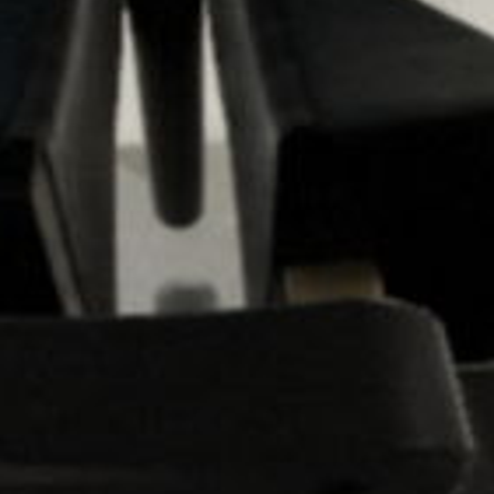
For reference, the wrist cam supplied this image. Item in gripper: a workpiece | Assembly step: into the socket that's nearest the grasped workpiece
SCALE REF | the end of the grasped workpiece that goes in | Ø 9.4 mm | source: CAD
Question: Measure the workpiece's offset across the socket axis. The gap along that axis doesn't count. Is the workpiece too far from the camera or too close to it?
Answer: Too close to the camera, by 2.5 mm.
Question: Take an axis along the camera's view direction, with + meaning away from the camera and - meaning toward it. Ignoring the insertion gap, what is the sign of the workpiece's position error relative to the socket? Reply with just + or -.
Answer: -
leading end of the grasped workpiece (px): (180, 220)
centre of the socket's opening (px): (186, 302)
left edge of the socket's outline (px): (152, 303)
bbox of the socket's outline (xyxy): [152, 276, 219, 329]
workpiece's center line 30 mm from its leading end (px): (171, 102)
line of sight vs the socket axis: 30°
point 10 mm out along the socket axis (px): (185, 276)
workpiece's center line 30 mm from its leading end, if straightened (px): (174, 100)
